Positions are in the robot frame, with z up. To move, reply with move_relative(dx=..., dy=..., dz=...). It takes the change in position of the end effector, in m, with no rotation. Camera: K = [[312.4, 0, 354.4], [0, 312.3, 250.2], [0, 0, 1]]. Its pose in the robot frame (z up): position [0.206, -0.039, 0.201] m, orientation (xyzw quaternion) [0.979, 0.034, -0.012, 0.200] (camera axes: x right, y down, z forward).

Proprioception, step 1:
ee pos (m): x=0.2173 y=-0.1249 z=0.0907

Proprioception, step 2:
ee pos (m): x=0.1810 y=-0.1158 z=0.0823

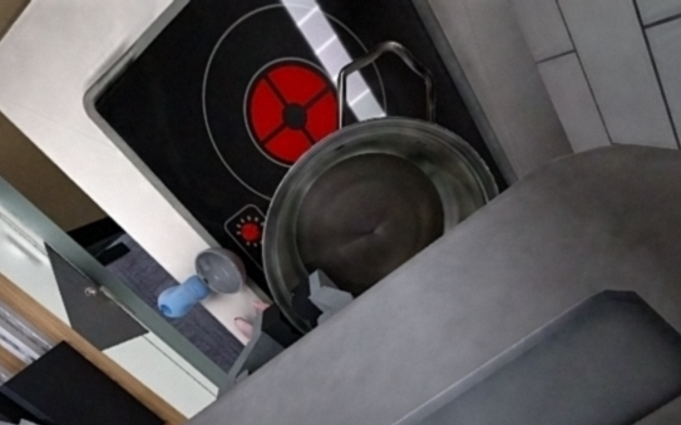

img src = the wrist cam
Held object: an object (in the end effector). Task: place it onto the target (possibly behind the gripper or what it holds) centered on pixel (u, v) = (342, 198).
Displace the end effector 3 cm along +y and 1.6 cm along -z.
move_relative(dx=0.0000, dy=0.0300, dz=-0.0160)
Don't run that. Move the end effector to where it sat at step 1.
move_relative(dx=0.0363, dy=-0.0091, dz=0.0084)
